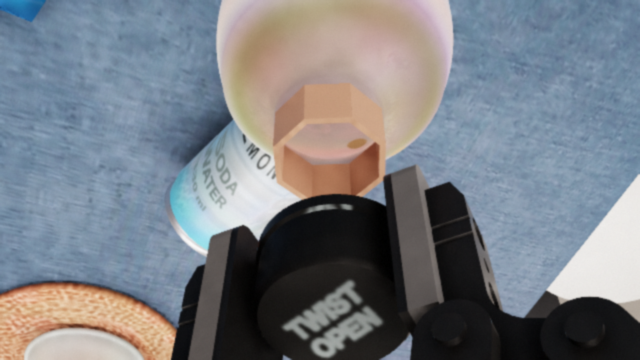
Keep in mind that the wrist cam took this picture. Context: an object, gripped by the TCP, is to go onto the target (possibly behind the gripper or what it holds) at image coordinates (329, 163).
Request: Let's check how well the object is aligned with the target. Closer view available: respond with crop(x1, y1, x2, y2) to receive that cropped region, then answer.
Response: crop(150, 20, 490, 360)
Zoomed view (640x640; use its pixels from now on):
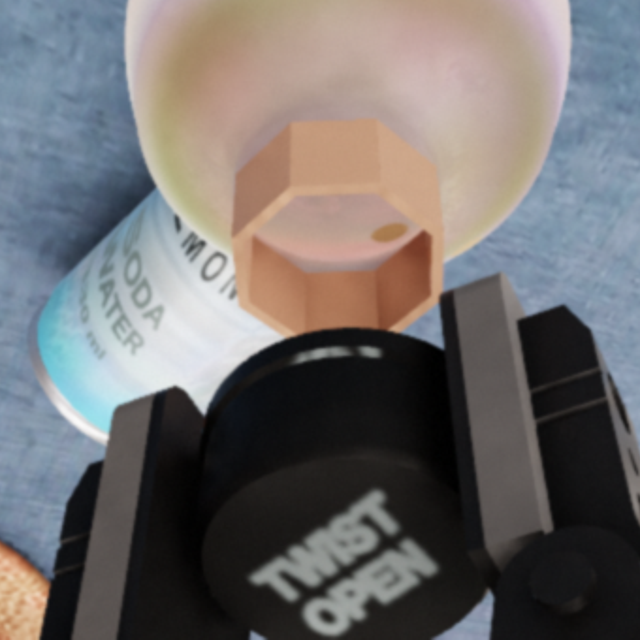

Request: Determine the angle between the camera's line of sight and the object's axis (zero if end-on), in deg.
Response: 44°

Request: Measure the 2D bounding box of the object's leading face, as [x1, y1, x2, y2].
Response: [202, 327, 504, 547]

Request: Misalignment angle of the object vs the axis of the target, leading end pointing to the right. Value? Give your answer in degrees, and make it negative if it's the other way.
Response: +2

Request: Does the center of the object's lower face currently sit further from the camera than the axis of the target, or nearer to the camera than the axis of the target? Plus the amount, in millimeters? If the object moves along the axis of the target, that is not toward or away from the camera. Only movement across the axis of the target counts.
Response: further, 2.8 mm

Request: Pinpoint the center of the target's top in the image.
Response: [338, 269]

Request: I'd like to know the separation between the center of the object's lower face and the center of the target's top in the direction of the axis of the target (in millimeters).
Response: 26.9 mm

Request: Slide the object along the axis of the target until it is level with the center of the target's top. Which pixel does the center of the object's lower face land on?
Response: [347, 286]

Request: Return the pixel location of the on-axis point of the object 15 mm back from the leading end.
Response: [352, 548]

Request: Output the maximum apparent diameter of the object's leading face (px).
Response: 302 px

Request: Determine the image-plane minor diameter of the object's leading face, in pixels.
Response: 219 px

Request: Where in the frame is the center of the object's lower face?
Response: [352, 444]

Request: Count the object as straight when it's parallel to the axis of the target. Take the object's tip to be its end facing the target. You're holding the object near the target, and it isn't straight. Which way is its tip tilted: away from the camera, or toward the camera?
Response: away

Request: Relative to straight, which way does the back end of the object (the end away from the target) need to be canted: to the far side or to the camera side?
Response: Far side
